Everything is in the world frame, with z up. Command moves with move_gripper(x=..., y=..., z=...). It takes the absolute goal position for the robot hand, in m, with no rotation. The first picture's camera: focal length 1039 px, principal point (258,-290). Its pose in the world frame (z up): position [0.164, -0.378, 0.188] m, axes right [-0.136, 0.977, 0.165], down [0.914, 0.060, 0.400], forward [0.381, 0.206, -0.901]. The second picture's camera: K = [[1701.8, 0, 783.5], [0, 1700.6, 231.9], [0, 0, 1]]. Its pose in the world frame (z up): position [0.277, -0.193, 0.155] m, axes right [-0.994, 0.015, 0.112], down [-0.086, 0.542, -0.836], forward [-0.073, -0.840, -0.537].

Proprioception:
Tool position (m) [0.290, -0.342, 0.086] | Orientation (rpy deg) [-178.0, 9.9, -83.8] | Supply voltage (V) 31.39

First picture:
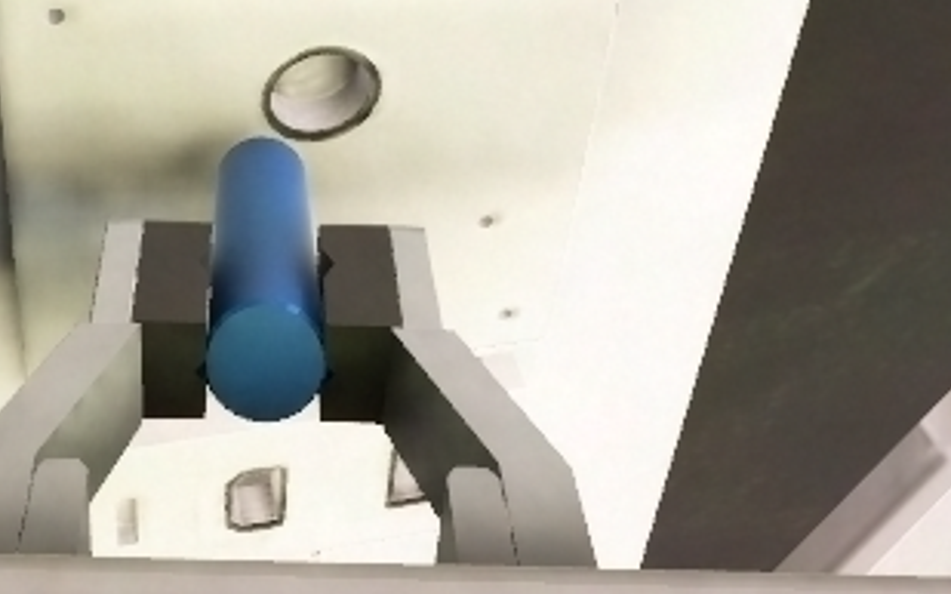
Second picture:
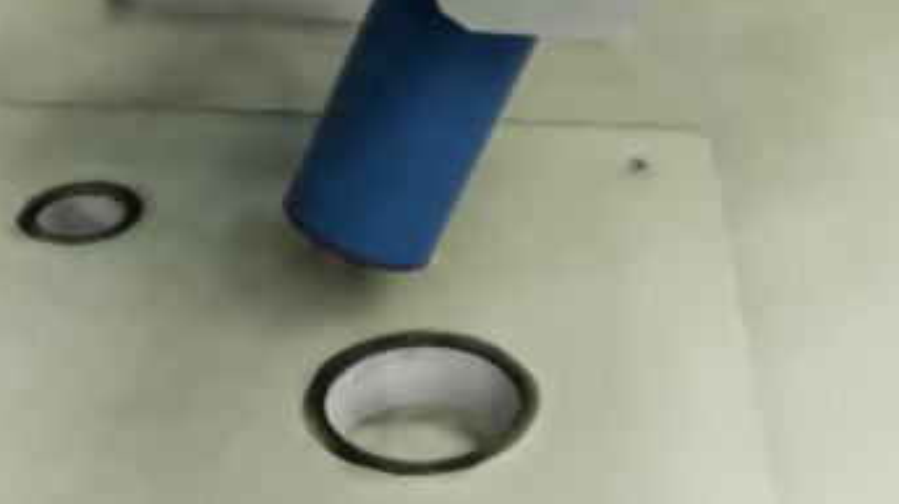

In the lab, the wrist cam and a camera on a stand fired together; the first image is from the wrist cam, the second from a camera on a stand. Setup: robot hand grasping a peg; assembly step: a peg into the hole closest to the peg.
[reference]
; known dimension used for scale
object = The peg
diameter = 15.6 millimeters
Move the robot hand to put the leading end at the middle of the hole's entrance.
move_gripper(x=0.281, y=-0.330, z=0.075)
